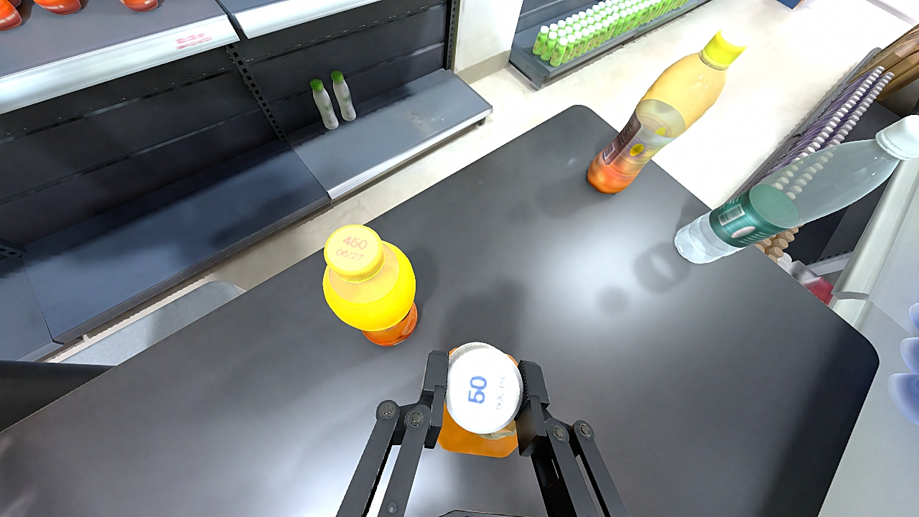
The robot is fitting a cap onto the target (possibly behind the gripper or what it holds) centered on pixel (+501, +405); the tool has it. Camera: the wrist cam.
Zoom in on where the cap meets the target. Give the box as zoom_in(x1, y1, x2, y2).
zoom_in(360, 310, 540, 490)
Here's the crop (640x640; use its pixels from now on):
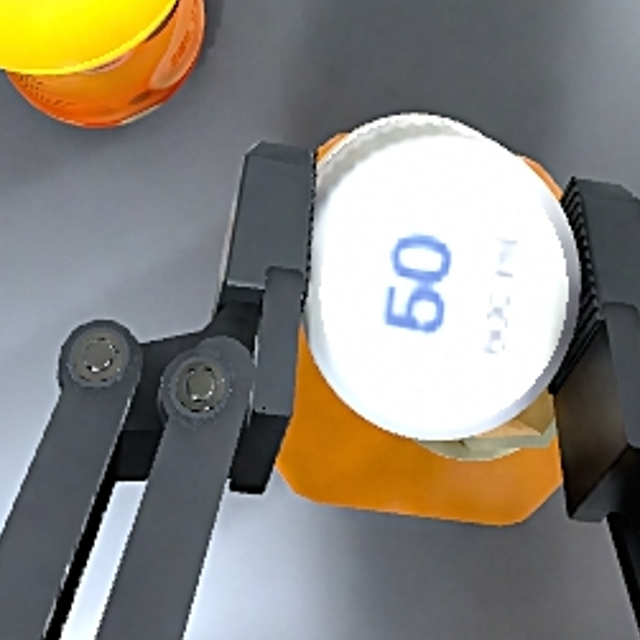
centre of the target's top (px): (502, 341)
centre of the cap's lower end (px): (413, 243)
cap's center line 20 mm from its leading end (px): (444, 286)
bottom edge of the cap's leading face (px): (412, 379)
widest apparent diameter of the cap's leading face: 266 px
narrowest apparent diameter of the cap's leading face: 245 px

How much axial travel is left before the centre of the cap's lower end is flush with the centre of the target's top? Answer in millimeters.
Can't tell exactly when looking along the axis: about 2 to 19 mm. A side view would help.
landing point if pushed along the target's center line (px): (402, 244)

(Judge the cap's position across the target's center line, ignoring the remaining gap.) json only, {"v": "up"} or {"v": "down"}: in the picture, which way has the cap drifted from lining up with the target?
{"v": "up"}

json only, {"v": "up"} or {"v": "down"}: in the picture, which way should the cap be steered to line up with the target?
{"v": "down"}

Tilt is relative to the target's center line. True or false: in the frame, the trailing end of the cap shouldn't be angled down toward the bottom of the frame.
True

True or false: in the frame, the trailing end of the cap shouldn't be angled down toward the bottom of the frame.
True

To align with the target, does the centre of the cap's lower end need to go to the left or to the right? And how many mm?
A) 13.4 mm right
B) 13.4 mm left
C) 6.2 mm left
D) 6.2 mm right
A

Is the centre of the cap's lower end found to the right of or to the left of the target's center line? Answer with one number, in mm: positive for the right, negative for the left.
-13.4
